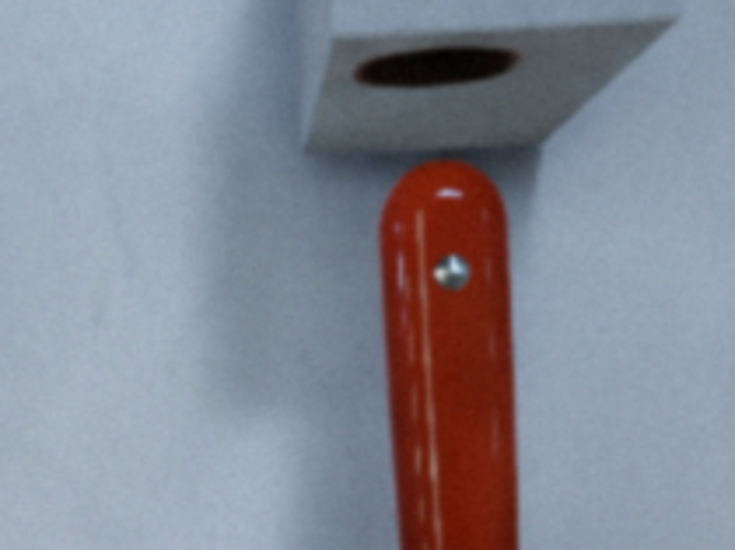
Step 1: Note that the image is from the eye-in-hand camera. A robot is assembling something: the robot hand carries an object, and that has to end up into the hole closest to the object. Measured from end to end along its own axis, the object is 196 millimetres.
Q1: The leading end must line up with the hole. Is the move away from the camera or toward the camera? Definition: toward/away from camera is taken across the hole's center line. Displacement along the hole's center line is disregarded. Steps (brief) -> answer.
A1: Leading end at [437, 161], hole at [435, 68]
Gap along the axis ≈ 12.0 mm
Pushed straight in, it lands at [435, 74]
Its miss has a component of 6.6 px away from the camera
Scale that way ≈ 2.15 px/mm
Offset = 6.6 / 2.15 = 3.1 mm
=> Toward
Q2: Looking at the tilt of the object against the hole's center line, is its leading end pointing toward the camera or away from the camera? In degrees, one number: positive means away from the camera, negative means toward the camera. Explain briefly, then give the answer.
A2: If it were straight, the object would be seen about 78° from end-on
It's seen about 75° from end-on
Its back end leans 78 - 75 = 3° toward the camera, so its leading end points away from the camera
=> 3
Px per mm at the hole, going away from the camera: 2.2
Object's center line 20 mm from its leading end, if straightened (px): [441, 304]
